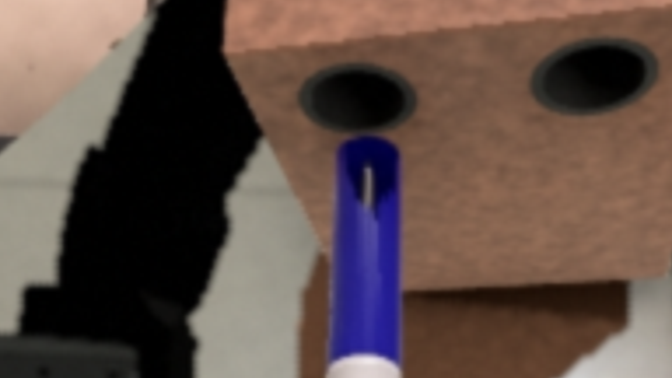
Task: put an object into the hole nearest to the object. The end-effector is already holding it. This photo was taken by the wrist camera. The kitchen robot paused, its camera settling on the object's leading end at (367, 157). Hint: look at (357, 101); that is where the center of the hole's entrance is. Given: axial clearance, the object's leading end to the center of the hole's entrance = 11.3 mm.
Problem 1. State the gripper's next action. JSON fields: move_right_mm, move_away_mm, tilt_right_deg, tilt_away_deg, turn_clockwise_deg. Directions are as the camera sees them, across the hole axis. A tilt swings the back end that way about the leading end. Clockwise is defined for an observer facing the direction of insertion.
{"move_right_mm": -1.9, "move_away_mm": 2.1, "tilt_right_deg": -1, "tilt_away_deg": 11, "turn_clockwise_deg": 0}
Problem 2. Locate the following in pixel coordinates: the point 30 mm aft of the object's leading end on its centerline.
(365, 321)
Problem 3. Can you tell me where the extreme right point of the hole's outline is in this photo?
(406, 102)
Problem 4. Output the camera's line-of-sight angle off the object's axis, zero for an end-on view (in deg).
48 degrees
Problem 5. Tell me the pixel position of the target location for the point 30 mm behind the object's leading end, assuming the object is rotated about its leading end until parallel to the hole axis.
(362, 338)
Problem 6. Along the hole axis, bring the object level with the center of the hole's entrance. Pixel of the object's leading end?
(369, 93)
